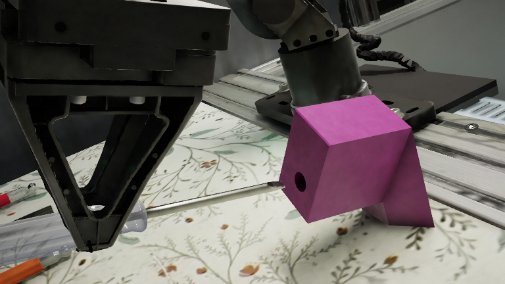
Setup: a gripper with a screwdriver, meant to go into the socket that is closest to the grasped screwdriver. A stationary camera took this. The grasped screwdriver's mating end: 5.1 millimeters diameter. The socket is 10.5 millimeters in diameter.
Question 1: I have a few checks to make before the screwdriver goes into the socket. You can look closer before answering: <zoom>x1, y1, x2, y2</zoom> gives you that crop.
<zoom>210, 100, 330, 220</zoom>
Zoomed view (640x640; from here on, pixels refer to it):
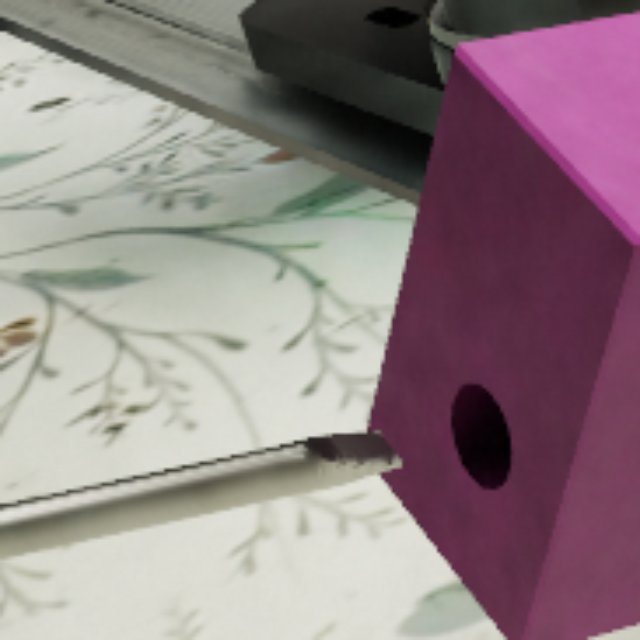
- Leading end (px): (389, 448)
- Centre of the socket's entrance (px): (481, 436)
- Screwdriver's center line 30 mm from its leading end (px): (96, 511)
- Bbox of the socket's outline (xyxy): [451, 383, 511, 489]
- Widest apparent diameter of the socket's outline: 110 px
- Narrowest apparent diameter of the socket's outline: 55 px
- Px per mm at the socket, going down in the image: 10.5
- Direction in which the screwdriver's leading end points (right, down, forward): [0.89, -0.15, 0.43]
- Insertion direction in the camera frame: [0.88, -0.17, 0.45]
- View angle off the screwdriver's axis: 62.0°
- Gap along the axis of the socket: 12 mm
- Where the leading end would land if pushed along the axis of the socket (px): (493, 422)
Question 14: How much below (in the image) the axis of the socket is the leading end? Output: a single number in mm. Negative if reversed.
-1
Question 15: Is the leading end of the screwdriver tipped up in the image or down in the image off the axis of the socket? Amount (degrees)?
Down, 1.3°
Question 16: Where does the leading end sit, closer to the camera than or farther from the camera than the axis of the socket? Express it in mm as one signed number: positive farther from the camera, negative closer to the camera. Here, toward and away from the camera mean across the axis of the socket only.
-3
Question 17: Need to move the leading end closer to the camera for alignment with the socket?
No
